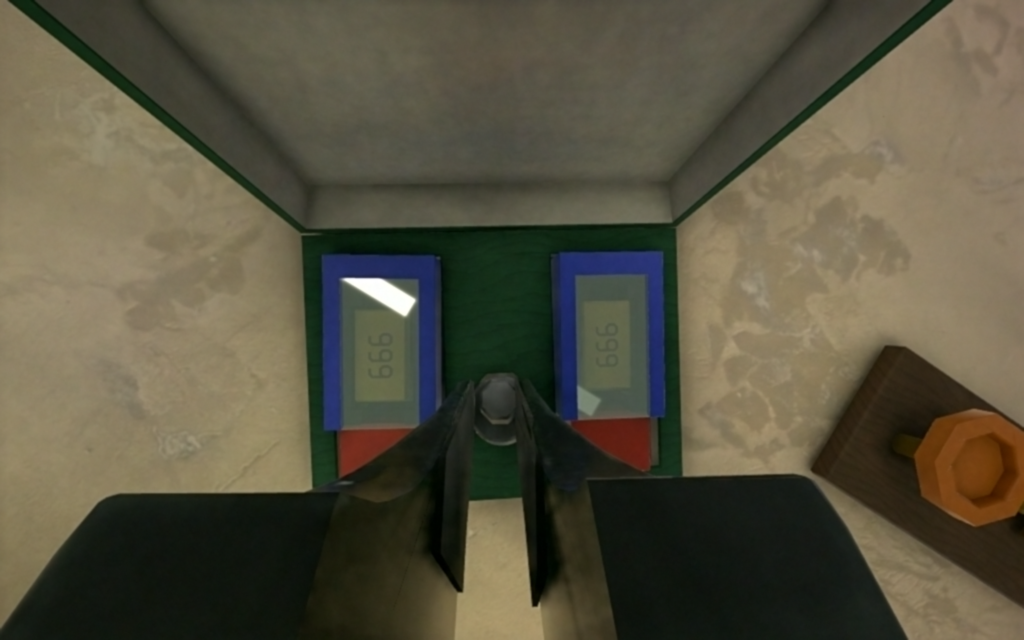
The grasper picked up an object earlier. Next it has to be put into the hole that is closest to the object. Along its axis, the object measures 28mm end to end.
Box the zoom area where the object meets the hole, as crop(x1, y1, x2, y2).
crop(410, 330, 570, 490)
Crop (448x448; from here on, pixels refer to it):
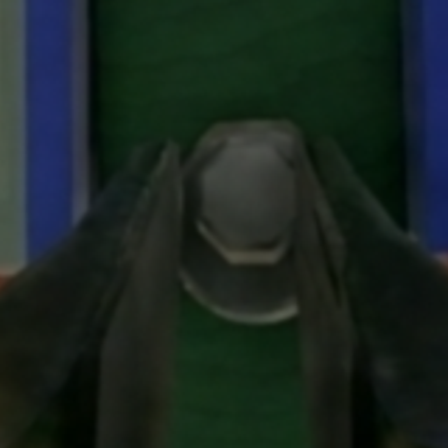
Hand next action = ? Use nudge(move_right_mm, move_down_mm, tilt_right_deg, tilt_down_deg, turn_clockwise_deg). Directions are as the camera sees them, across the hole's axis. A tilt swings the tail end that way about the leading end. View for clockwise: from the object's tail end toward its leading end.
nudge(0.3, -0.2, 4, 25, 0)
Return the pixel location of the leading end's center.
(257, 233)
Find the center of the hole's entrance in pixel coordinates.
(255, 209)
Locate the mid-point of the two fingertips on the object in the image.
(248, 122)
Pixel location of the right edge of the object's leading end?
(343, 231)
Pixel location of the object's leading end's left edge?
(171, 236)
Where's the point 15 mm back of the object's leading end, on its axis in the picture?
(253, 214)
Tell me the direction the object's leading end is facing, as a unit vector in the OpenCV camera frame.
[0.01, 0.40, 0.91]
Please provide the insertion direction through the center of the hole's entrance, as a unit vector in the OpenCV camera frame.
[-0.07, -0.02, 1.00]
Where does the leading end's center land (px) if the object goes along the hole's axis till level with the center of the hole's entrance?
(253, 211)
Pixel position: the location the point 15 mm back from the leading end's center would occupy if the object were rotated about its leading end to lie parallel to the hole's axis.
(262, 262)
